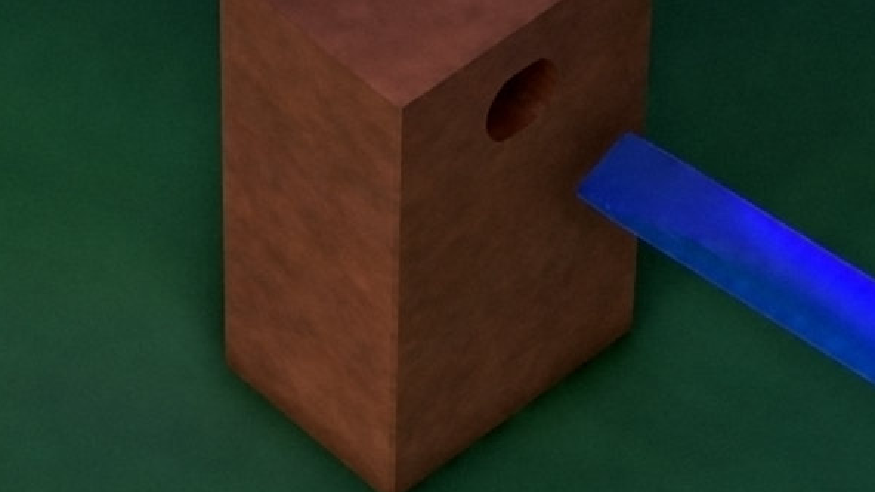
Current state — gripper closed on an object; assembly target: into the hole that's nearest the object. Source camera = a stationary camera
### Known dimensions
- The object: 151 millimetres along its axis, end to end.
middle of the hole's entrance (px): [521, 100]
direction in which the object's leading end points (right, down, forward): [-0.77, -0.49, 0.40]
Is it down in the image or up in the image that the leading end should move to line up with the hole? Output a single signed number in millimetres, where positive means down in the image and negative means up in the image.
0.0
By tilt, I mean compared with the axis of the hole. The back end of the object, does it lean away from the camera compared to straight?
Yes
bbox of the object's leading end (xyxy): [573, 128, 628, 196]
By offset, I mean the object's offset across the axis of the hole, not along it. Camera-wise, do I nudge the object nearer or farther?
nearer
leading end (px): [601, 162]
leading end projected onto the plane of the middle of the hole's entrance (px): [551, 123]
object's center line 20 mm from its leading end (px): [764, 263]
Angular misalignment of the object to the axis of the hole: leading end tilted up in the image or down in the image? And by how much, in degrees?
5.7° down
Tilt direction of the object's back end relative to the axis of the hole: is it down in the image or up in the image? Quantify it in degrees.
5.7° up
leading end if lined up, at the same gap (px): [572, 139]
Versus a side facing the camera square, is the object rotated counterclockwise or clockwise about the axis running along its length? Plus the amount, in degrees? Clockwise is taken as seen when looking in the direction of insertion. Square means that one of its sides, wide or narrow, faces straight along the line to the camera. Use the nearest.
21.9° clockwise
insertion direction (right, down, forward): [-0.70, -0.55, 0.45]
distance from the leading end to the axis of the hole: 7.6 mm
